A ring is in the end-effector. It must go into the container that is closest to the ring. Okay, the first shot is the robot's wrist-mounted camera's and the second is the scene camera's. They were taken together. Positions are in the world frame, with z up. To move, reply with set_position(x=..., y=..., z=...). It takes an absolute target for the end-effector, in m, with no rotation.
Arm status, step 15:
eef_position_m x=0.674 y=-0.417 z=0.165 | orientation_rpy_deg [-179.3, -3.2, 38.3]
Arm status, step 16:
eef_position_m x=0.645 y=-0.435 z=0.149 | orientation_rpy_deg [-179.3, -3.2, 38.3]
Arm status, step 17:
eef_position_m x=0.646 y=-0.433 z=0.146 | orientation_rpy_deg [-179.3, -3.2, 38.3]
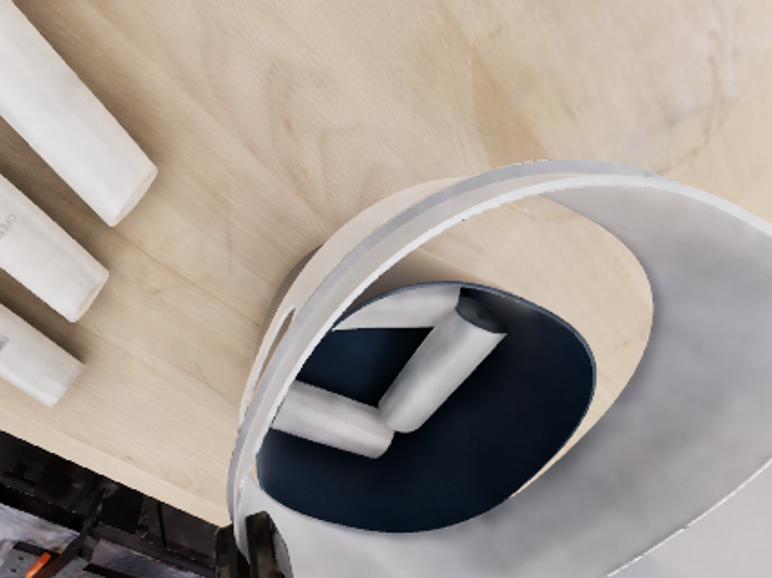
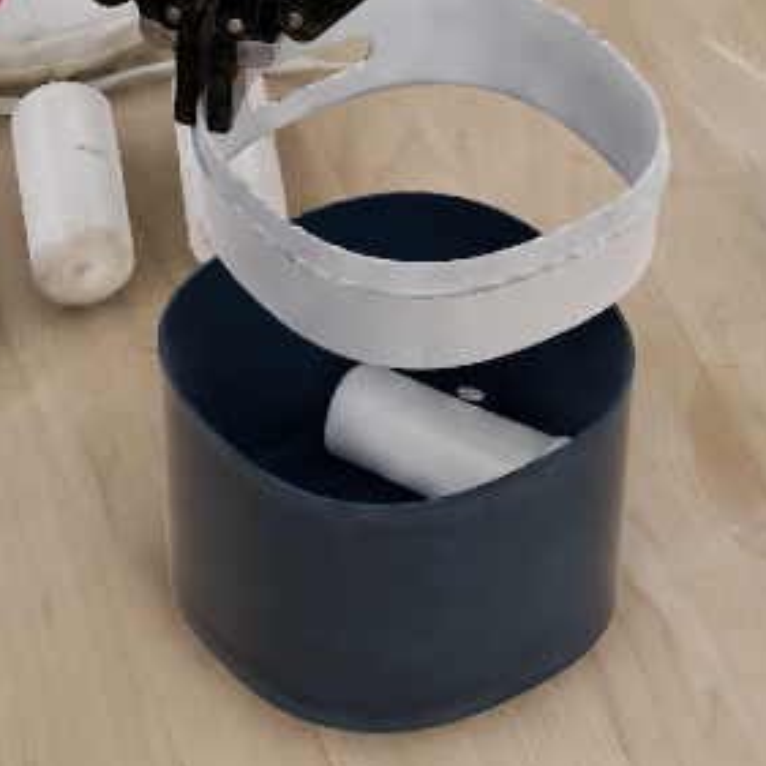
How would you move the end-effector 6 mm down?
set_position(x=0.646, y=-0.433, z=0.140)
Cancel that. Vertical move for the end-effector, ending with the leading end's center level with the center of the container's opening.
set_position(x=0.646, y=-0.433, z=0.126)
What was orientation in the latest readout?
[-179.3, -3.2, 38.3]
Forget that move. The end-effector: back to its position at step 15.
set_position(x=0.674, y=-0.417, z=0.165)
